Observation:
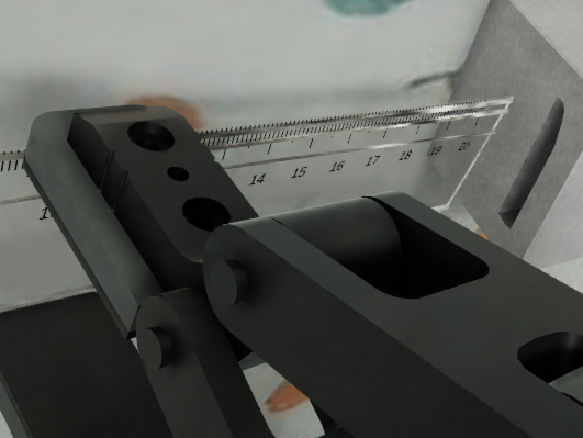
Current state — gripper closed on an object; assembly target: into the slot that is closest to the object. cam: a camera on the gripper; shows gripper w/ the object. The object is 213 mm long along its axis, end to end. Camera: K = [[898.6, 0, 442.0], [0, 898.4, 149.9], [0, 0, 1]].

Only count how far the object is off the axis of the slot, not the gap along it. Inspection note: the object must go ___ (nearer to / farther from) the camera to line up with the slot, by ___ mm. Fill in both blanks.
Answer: Nearer to, 5.0 mm
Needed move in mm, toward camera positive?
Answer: 5.0 mm
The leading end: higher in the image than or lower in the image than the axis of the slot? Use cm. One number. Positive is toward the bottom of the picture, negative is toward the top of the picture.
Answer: -0.53
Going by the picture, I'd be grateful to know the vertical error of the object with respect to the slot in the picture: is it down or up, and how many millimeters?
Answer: Up, 5.3 mm
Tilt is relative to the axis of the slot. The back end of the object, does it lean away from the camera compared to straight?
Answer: No
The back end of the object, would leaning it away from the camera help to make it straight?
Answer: Yes
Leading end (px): x=479, y=155
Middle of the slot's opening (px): x=532, y=166
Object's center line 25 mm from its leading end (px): x=408, y=168
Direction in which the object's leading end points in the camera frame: [0.68, -0.11, 0.72]
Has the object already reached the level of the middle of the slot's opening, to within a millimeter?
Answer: No
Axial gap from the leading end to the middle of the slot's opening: 1.22 cm
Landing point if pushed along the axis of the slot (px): x=516, y=148
